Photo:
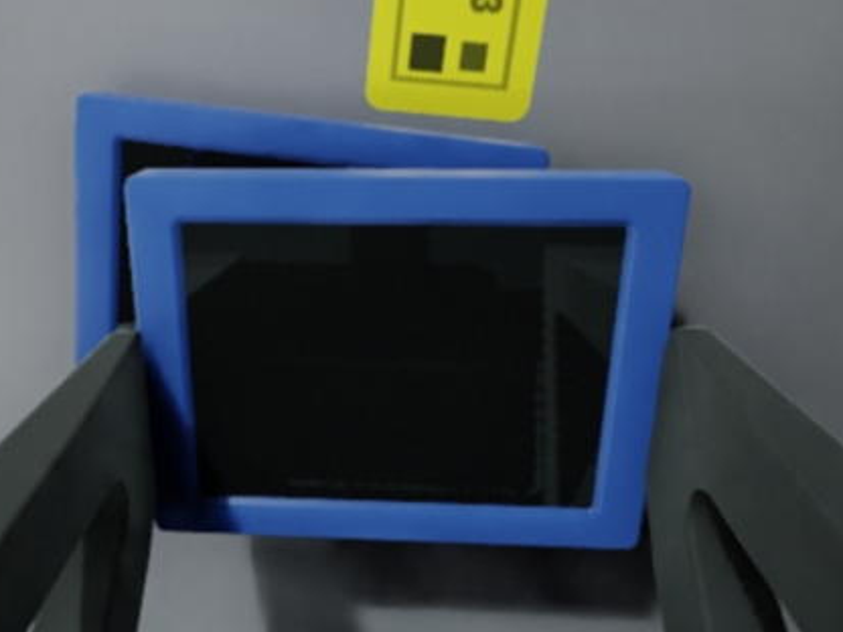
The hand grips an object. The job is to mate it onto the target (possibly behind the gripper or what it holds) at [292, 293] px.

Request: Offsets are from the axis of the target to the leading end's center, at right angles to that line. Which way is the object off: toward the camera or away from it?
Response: Away from the camera, 1.8 mm.

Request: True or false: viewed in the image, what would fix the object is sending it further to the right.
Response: False

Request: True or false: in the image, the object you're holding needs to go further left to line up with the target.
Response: True

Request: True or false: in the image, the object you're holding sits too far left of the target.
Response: False

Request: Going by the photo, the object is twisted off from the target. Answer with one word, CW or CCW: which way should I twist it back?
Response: CW

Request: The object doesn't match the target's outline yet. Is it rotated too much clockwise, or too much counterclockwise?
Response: It's rotated too much counterclockwise.
